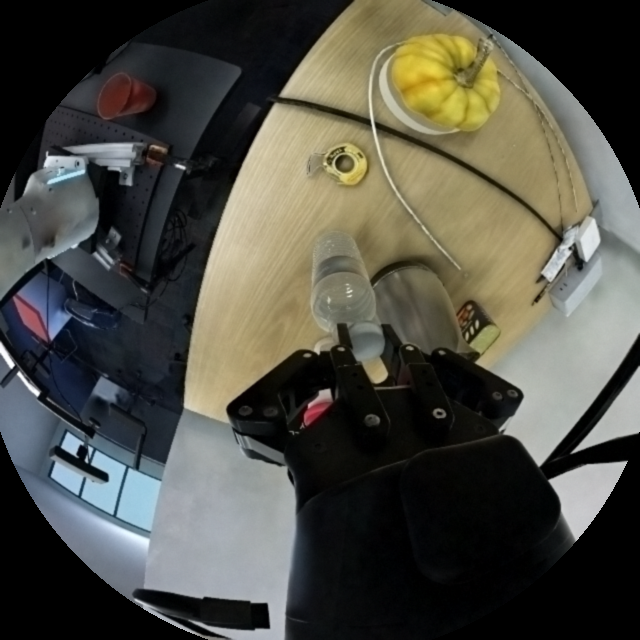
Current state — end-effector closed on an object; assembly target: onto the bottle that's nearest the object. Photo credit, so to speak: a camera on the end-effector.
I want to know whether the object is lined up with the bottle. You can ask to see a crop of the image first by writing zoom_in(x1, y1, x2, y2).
zoom_in(290, 250, 410, 370)
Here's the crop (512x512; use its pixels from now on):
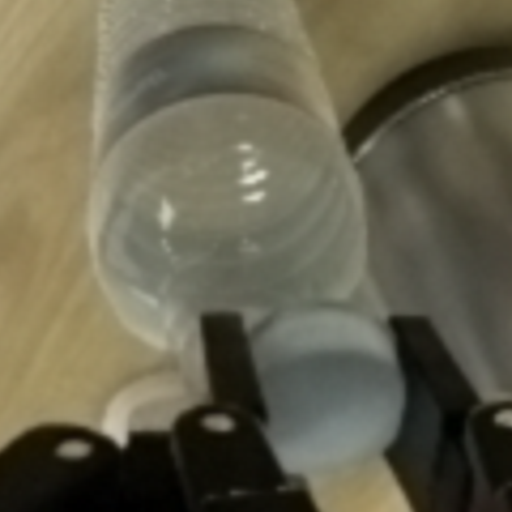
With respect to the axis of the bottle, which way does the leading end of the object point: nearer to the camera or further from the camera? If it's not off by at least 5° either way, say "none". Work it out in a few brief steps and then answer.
If it were straight, the object would be seen about 45° from end-on
It's seen about 38° from end-on
Its rear end leans 45 - 38 = 7° nearer to the camera, so its leading end points further from the camera
Final answer: Further
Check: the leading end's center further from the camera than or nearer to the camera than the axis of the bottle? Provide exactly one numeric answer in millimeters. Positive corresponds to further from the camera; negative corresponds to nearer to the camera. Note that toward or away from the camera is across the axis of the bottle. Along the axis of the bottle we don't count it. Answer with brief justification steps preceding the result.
Leading end at (316, 371), bottle at (244, 357)
Gap along the axis ≈ 23.2 mm
Pushed straight on, it lands at (298, 285)
Its miss has a component of 62.1 px nearer to the camera
Scale that way ≈ 3.91 px/mm
Offset = 62.1 / 3.91 = 15.9 mm
Final answer: -15.9
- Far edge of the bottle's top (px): (252, 401)
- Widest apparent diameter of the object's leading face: 173 px
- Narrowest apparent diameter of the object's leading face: 137 px
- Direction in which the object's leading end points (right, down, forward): [0.02, -0.53, 0.85]
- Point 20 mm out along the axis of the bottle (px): (253, 431)
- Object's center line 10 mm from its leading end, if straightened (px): (325, 414)
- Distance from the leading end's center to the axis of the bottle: 20.2 mm
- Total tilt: 7°
